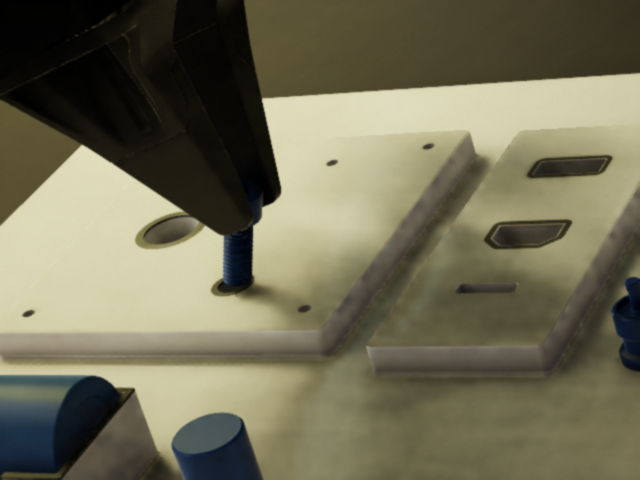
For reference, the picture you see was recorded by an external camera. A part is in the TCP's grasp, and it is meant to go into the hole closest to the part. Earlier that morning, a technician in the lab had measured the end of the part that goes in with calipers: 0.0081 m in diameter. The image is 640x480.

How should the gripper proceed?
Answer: Tilt the part's back end 16.3° to the left and 8.2° away from the viewer, pivoting on its leading end. Move the part 1.7 mm to the left and 3.8 mm away from the viewer. Then push it straight in.
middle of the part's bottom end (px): (237, 279)
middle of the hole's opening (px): (232, 284)
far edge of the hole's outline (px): (230, 277)
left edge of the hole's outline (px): (217, 289)
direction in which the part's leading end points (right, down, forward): [-0.03, 0.85, 0.53]
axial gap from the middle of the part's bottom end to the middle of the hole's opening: 2.8 mm
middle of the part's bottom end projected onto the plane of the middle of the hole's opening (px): (240, 287)
